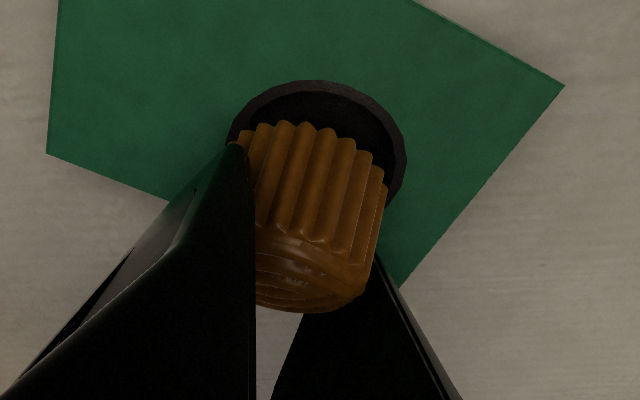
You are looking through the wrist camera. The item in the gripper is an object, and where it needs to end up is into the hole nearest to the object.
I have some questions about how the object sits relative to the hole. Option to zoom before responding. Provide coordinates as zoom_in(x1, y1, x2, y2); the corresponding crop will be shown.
zoom_in(120, 40, 480, 400)
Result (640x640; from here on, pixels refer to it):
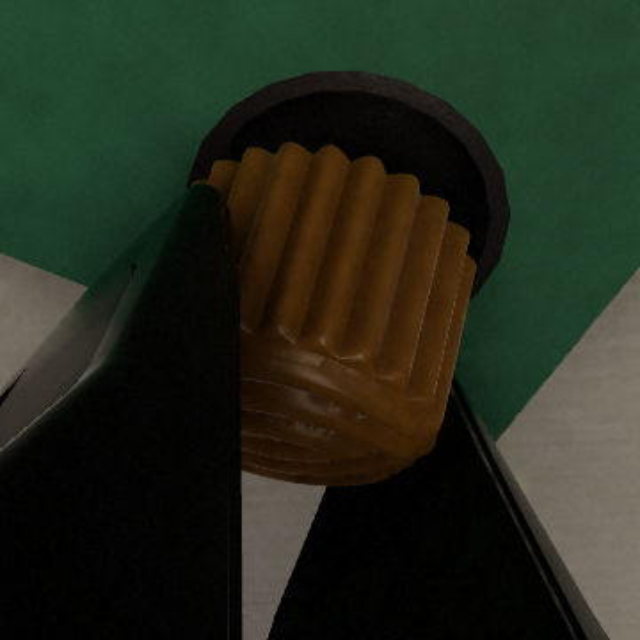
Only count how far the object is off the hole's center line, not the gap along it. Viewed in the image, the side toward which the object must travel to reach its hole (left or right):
Right
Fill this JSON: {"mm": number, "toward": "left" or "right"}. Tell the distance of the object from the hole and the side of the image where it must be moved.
{"mm": 1.5, "toward": "right"}
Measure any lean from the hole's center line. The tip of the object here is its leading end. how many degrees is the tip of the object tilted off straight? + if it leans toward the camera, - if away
+18°
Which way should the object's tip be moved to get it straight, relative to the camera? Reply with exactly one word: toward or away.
away
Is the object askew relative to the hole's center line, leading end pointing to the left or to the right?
right
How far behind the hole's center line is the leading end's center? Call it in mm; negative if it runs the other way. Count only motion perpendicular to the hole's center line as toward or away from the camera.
0.4
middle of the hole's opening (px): (346, 222)
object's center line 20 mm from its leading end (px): (277, 420)
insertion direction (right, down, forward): [0.05, -0.53, 0.84]
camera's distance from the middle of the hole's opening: 7.6 cm
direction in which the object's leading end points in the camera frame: [0.19, -0.75, 0.64]
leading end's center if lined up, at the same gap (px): (343, 249)
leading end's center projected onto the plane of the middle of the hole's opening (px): (332, 223)
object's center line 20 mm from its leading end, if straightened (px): (306, 376)
